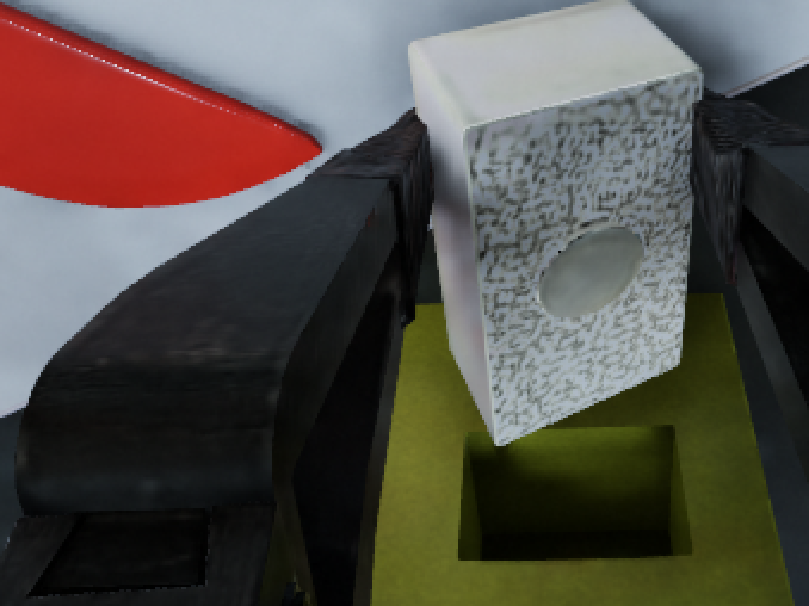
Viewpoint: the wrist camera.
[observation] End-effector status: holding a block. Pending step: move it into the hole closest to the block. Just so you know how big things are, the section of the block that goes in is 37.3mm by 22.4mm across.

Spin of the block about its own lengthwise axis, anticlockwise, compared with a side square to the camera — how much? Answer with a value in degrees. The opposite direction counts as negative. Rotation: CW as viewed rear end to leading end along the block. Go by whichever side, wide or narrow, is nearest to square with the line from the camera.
24
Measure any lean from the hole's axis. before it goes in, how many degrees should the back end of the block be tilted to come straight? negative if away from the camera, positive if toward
-2°
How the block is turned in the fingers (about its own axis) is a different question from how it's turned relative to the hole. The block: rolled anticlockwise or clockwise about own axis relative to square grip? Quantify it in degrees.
Anticlockwise, 22 deg
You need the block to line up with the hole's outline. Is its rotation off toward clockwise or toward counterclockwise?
It's off toward counterclockwise.
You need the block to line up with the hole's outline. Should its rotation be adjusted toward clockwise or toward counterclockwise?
It should be adjusted toward clockwise.
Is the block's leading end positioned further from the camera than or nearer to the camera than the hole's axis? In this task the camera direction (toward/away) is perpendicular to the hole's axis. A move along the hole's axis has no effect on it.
Further
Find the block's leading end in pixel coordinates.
(563, 358)
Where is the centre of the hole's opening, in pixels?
(571, 490)
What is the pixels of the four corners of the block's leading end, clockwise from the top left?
(449, 350), (620, 280), (681, 365), (496, 449)
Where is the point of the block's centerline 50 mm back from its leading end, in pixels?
(551, 157)
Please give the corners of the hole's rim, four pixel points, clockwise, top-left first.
(464, 431), (674, 425), (693, 556), (457, 562)
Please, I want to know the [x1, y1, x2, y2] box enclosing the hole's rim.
[457, 425, 693, 562]
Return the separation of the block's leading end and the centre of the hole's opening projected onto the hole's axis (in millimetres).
10.3 mm
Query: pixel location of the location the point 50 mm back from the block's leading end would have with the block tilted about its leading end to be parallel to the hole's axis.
(551, 151)
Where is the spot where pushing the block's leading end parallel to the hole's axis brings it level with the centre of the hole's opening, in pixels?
(565, 392)
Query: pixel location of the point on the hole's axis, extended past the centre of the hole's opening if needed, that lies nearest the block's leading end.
(569, 455)
